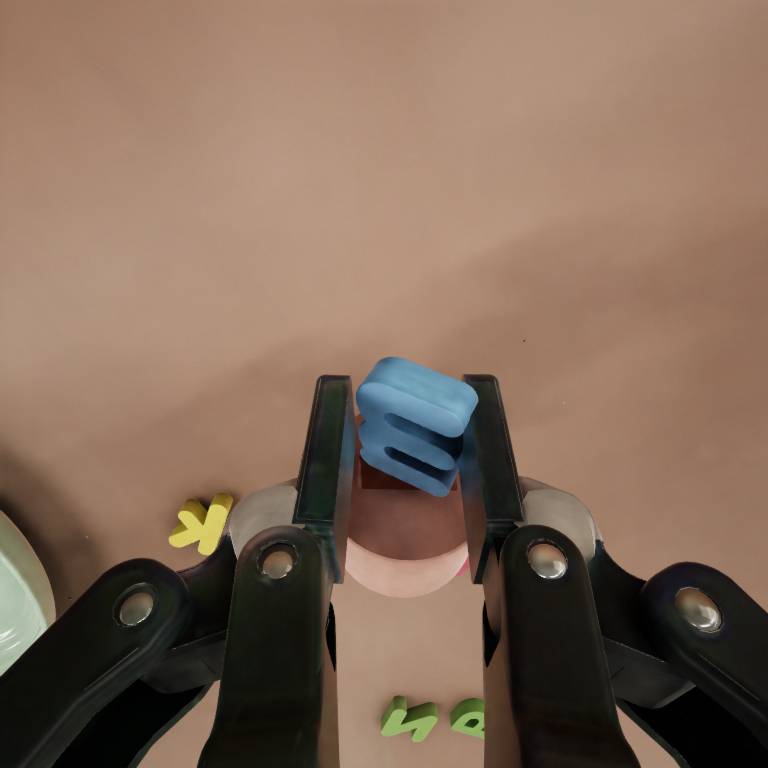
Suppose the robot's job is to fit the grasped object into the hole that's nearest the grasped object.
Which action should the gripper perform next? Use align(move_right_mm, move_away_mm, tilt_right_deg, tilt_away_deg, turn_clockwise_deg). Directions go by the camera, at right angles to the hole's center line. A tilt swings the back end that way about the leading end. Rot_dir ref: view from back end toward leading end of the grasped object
align(-0.1, 0.6, 0, -1, -27)
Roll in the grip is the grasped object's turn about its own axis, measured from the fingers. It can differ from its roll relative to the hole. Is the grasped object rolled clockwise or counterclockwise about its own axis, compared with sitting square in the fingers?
Clockwise
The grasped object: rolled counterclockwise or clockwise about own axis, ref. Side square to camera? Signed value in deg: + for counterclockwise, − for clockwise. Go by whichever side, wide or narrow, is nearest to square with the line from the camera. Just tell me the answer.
-20
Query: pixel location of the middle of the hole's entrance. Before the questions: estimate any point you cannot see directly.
(407, 472)
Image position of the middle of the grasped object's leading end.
(407, 468)
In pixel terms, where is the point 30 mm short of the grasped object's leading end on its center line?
(415, 400)
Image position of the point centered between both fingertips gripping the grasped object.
(411, 408)
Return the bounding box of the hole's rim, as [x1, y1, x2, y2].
[357, 455, 457, 490]
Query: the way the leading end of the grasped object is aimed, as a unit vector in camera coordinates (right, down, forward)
[-0.01, 0.61, 0.79]
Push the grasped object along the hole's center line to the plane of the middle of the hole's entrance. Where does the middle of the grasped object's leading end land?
(407, 474)
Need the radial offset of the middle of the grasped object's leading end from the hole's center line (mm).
0.6 mm
